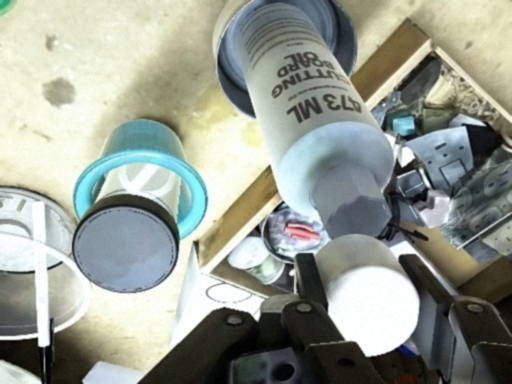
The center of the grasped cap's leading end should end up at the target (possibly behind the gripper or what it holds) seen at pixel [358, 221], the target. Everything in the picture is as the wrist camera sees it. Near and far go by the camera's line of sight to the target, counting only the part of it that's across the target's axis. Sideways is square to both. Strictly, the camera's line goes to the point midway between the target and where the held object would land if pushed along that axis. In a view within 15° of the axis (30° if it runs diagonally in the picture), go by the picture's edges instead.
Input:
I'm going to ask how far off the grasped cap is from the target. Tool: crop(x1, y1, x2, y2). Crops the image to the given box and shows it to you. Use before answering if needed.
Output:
crop(240, 144, 480, 384)
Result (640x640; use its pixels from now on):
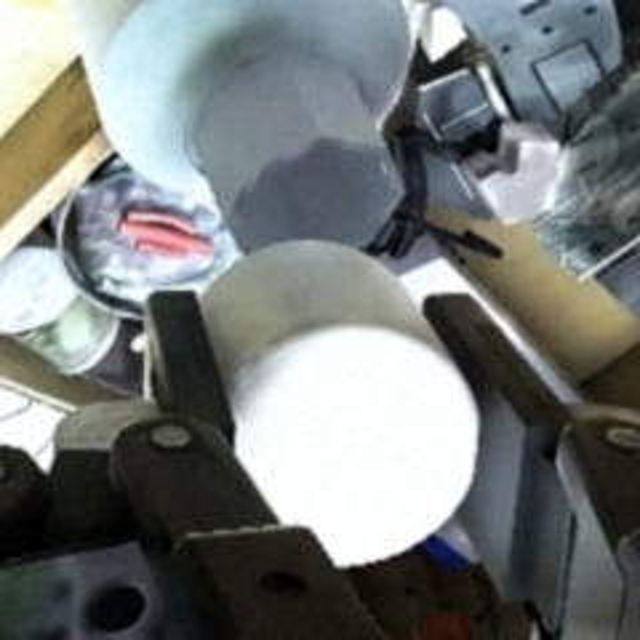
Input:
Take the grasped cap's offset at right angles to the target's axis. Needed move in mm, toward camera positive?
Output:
4 mm
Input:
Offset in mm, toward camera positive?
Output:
-4 mm
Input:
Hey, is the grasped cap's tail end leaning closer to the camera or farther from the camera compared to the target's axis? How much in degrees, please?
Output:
26° closer
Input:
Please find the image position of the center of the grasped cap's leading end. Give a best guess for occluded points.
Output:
(301, 350)
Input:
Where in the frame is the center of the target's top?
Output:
(314, 207)
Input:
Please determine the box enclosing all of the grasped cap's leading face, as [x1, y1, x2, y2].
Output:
[181, 239, 420, 455]
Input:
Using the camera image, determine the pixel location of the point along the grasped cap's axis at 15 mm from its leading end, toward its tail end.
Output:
(324, 405)
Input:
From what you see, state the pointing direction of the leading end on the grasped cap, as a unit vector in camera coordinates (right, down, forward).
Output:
[0.00, -0.29, 0.96]
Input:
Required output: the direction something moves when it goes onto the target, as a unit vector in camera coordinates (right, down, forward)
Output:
[-0.16, -0.65, 0.75]
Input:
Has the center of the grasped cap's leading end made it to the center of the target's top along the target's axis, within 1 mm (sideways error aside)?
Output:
No
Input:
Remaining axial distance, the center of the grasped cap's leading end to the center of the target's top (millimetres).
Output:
19 mm
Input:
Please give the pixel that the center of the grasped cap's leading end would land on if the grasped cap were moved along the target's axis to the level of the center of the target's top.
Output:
(260, 249)
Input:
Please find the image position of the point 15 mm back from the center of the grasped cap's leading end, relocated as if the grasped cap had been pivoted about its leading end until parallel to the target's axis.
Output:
(338, 442)
